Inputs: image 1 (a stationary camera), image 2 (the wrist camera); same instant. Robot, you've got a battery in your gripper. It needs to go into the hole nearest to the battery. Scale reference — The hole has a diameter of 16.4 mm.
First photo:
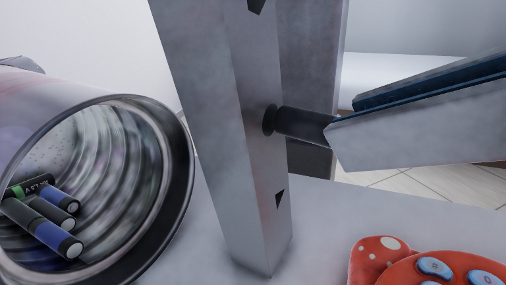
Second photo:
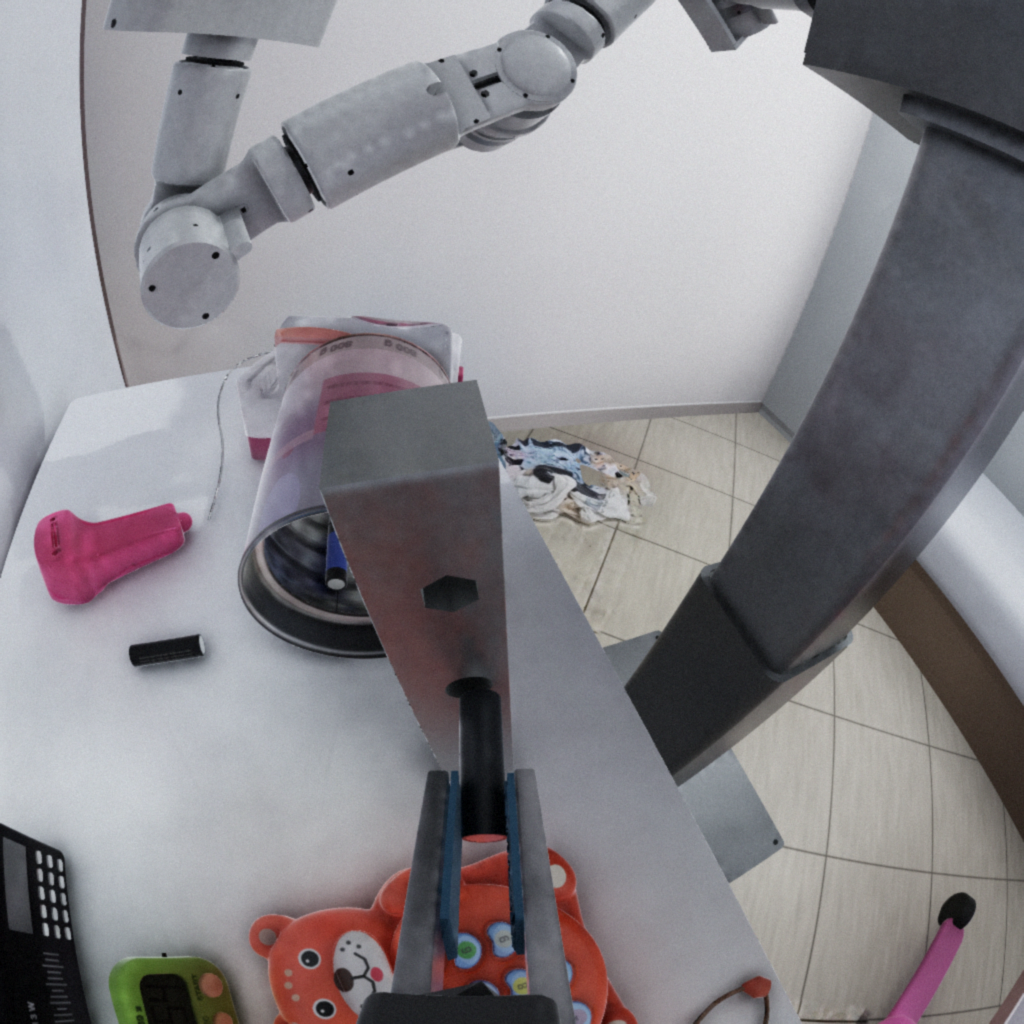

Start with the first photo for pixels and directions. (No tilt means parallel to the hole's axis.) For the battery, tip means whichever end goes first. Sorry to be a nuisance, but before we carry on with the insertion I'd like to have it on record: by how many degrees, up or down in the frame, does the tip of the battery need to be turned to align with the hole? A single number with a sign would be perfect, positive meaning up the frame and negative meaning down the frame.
-2°
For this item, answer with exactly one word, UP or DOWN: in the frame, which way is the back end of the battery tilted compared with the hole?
DOWN
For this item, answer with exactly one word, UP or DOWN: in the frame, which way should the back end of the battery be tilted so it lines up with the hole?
UP
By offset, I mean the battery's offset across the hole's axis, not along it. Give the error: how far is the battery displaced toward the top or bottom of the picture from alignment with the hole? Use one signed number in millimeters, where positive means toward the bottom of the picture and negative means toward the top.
-1.5 mm
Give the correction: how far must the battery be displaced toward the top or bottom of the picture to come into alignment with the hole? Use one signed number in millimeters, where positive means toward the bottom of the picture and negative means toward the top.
+1.5 mm
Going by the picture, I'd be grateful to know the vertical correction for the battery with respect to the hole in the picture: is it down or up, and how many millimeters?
Down, 1.5 mm
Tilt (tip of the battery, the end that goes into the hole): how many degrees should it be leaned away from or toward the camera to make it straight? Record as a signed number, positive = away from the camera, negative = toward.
-8°
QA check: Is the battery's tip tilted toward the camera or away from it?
The tip is tilted 8° away from the camera.
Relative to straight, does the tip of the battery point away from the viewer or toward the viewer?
away
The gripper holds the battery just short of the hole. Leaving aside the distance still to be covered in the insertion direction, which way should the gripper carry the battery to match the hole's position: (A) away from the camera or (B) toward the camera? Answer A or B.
B
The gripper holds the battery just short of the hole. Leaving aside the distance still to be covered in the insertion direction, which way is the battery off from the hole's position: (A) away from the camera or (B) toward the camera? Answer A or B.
A
